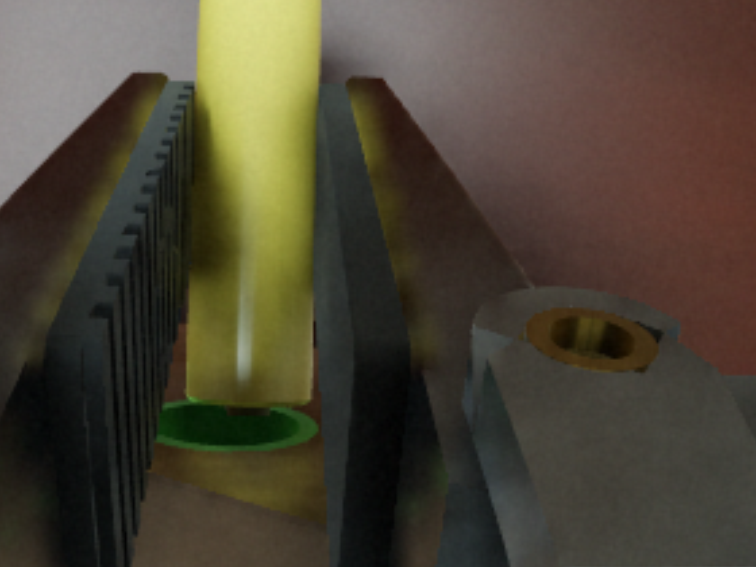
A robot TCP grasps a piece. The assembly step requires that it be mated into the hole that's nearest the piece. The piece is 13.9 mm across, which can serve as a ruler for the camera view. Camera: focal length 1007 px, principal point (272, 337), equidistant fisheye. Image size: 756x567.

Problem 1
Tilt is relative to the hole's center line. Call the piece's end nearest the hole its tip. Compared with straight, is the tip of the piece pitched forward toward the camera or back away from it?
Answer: The tip is pitched forward toward the camera.
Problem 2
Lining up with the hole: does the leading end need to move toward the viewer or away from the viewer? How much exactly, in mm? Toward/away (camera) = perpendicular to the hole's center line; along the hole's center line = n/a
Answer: Away, 2 mm
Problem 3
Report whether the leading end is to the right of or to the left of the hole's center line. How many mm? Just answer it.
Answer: Right, 3 mm
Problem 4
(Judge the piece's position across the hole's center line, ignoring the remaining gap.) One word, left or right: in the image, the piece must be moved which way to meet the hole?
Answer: left
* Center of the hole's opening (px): (223, 423)
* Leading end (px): (248, 414)
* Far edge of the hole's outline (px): (225, 403)
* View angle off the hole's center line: 74 deg
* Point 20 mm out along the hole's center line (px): (230, 248)
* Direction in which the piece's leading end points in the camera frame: [-0.03, 1.00, 0.01]
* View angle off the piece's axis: 85 deg
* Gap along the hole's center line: 2 mm
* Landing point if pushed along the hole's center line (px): (247, 429)
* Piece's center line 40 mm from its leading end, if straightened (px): (263, 50)
